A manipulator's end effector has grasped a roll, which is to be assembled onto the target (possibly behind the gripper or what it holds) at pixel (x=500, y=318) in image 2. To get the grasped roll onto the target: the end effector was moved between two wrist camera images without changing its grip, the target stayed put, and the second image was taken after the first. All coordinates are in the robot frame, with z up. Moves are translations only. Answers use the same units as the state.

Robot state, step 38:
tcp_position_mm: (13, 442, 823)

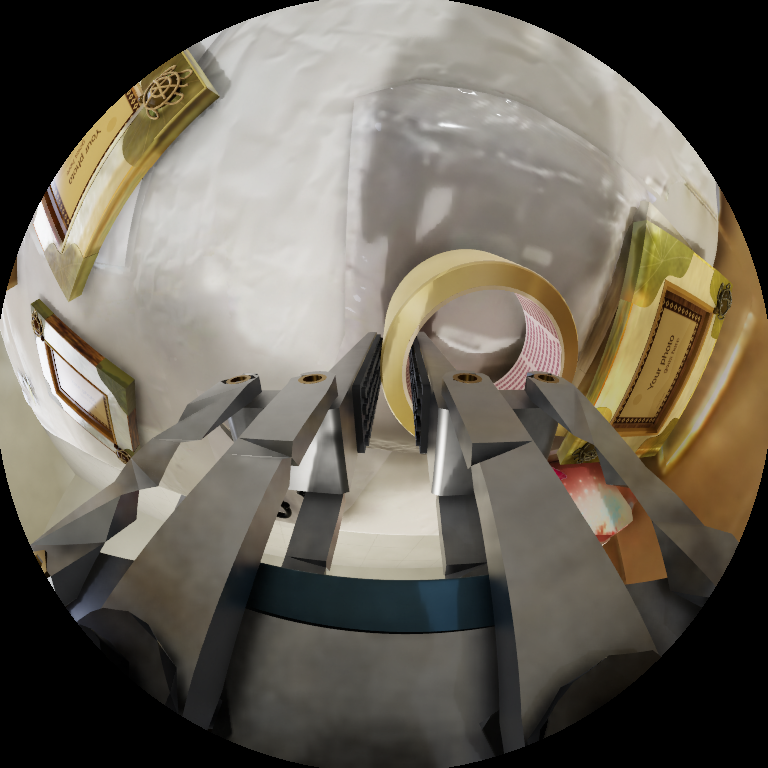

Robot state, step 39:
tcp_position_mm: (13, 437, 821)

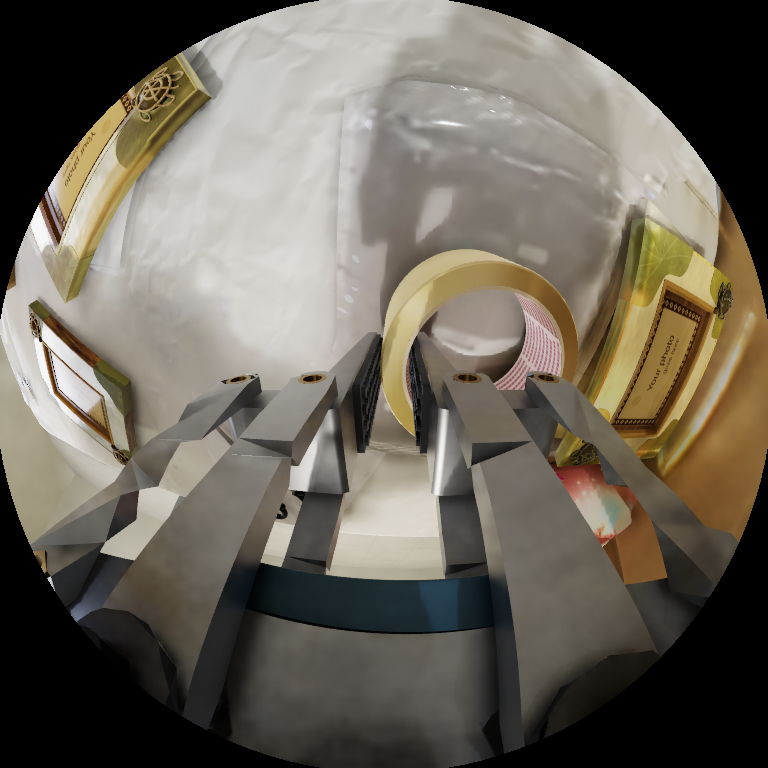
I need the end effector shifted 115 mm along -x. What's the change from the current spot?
(-115, 0, 0)
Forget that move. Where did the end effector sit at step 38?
(13, 442, 823)
